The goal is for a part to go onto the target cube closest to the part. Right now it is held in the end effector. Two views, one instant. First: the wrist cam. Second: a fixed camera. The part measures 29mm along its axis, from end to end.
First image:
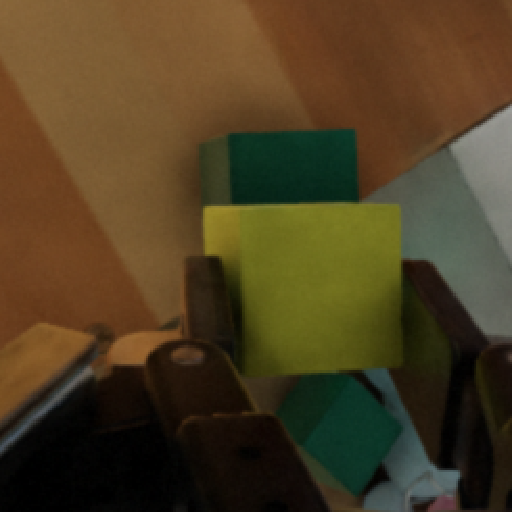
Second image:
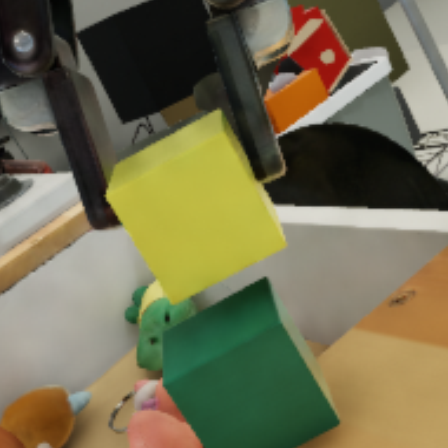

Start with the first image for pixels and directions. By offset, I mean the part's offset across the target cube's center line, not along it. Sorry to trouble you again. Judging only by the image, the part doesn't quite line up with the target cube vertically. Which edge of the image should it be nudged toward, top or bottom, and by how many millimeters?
Top, 16.3 mm
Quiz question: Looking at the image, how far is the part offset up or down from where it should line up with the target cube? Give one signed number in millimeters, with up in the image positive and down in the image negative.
-16.3 mm
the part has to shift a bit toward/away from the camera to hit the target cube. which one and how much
away, 6.3 mm
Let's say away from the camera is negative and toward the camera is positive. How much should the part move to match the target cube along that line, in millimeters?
-6.3 mm
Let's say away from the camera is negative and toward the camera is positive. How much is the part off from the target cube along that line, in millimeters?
+6.3 mm
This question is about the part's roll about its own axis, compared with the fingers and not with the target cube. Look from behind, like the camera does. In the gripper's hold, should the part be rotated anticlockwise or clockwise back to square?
It should be rotated clockwise by 2 degrees.
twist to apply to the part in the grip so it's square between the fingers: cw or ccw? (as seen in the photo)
cw
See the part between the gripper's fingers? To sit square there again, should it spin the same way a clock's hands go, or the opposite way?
It should spin the same way as a clock's hands, by 2°.
